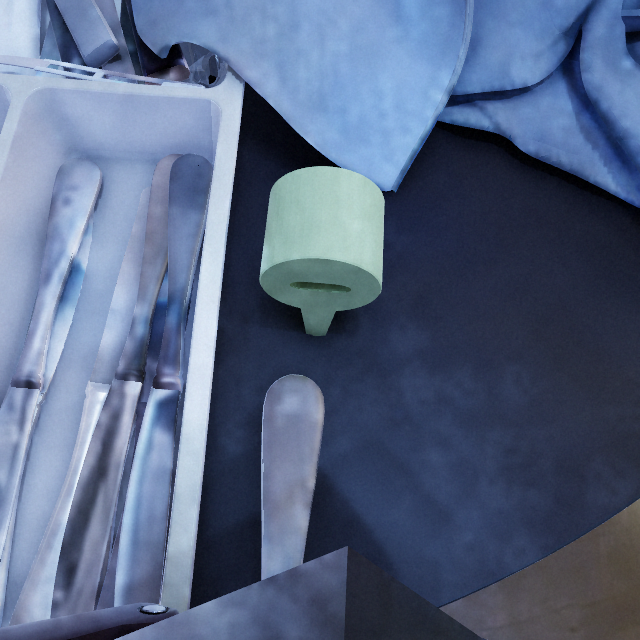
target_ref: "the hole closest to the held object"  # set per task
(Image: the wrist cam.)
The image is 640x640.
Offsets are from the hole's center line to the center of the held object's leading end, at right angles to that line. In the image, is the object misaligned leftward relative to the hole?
Yes
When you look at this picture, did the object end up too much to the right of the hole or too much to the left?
left
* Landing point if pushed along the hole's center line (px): (304, 288)
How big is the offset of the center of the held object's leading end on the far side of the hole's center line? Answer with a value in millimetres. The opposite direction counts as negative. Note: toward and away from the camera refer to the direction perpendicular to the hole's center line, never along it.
2.3
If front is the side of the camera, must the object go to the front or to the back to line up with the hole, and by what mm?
To the front, 2.3 mm.
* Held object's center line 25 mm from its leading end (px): (291, 444)
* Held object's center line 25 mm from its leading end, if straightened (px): (290, 446)
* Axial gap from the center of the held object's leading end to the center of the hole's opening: 34.1 mm
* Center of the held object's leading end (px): (296, 375)
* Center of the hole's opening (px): (320, 287)
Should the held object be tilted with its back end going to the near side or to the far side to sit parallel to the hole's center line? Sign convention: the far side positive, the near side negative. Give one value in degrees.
6
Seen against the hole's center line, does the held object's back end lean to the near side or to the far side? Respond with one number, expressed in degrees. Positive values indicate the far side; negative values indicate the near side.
-6
